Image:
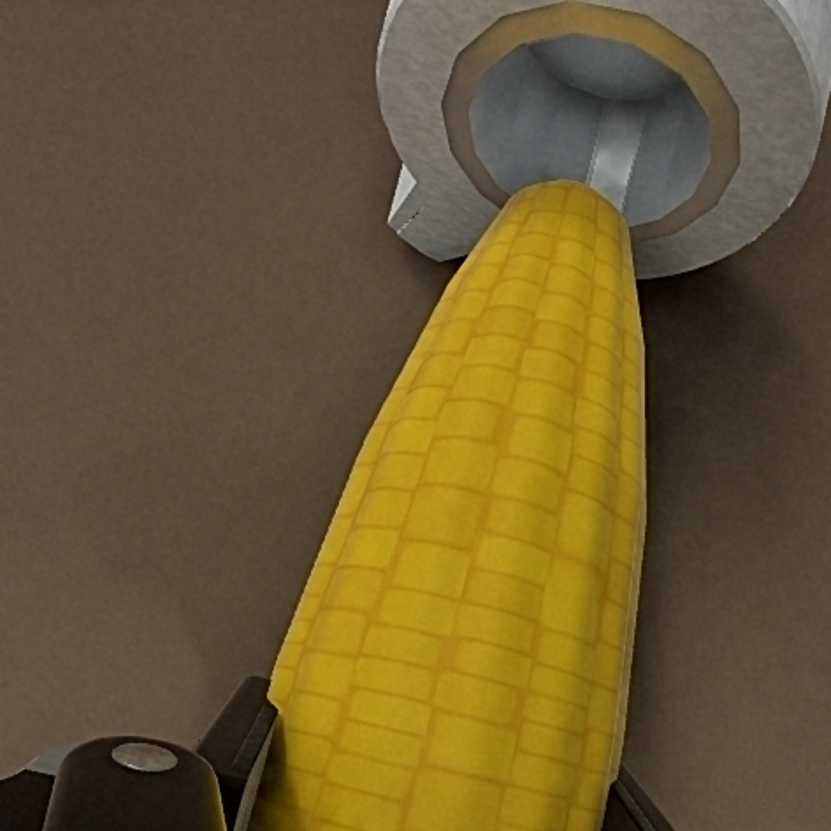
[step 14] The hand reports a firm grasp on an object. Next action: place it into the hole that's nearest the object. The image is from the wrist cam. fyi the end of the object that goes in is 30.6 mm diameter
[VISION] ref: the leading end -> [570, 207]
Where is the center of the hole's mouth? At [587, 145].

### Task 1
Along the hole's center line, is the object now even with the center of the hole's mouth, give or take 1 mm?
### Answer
yes
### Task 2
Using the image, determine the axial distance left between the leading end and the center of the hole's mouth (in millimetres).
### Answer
0 mm
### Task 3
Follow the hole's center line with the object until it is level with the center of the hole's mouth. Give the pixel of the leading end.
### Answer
[571, 205]
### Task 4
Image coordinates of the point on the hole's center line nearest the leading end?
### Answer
[586, 147]
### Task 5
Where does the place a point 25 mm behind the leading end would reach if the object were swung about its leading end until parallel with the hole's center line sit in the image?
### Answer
[532, 366]
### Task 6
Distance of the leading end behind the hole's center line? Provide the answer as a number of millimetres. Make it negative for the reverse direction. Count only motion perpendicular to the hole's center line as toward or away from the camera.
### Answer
12
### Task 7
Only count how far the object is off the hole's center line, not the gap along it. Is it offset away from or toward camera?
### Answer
Away
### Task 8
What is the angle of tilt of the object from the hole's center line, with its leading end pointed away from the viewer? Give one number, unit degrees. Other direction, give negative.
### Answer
1.5
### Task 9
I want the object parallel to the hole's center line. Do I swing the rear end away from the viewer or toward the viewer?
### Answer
away
